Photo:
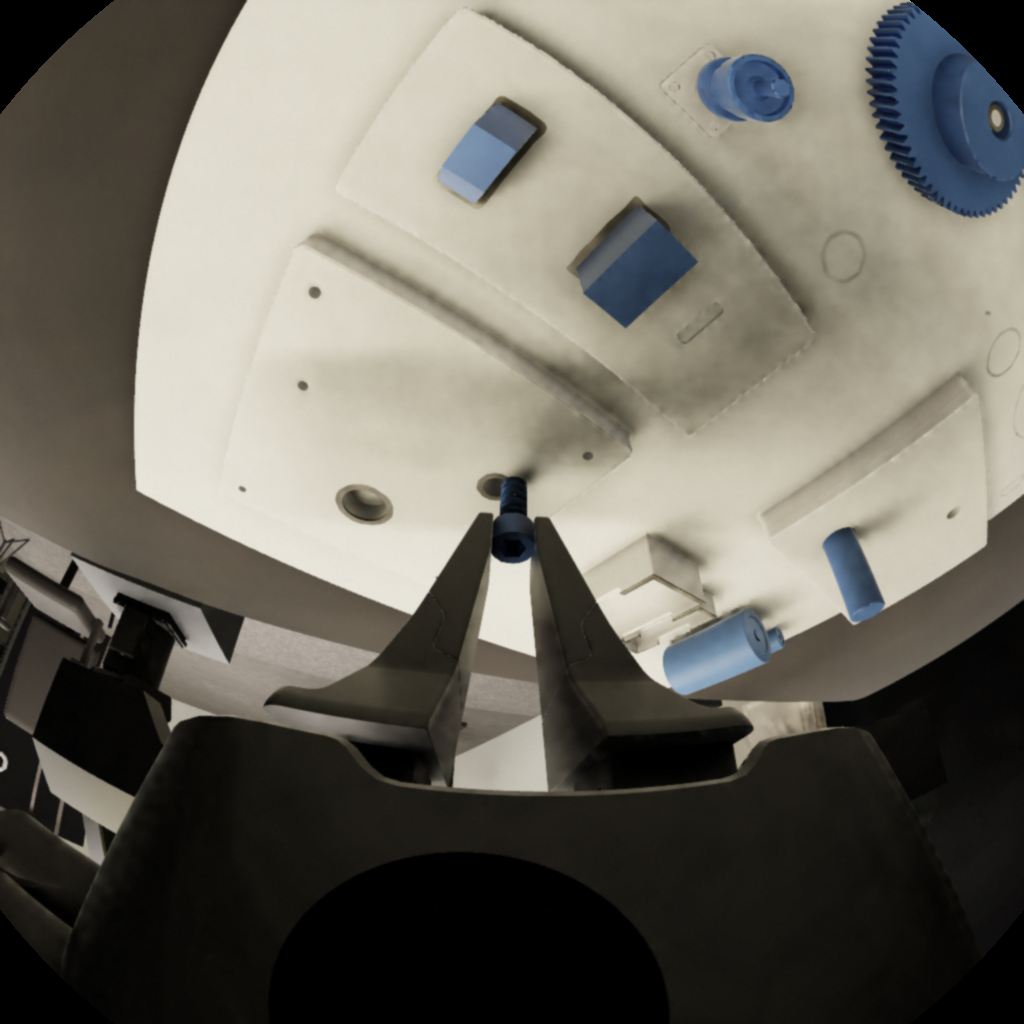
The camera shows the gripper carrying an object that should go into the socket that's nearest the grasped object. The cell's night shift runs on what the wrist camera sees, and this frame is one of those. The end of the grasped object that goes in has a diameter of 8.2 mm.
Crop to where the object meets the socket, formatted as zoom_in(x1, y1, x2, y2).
zoom_in(470, 410, 620, 560)
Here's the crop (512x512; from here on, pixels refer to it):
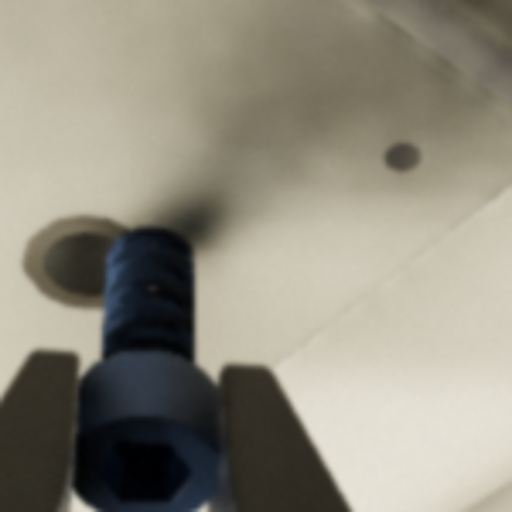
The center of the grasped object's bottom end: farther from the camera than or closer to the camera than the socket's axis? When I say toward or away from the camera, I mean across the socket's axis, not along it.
closer
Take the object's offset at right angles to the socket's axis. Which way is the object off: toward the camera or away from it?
Toward the camera, 2.5 mm.
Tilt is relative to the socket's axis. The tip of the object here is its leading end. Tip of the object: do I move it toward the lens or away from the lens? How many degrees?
Toward the lens, 8°
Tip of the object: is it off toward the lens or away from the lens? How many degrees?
Away from the lens, 8°
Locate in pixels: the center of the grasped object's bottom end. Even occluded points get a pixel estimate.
(150, 257)
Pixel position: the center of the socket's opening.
(89, 264)
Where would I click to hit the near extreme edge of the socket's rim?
(90, 232)
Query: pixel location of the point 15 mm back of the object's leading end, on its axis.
(147, 363)
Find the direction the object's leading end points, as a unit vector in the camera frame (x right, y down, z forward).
[0.02, -0.66, 0.75]
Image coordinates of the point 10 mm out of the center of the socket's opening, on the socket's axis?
(83, 343)
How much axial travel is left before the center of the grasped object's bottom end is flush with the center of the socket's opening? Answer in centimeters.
0.10 cm
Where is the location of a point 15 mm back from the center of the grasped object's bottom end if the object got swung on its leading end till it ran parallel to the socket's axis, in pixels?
(145, 380)
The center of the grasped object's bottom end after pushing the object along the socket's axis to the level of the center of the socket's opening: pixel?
(150, 249)
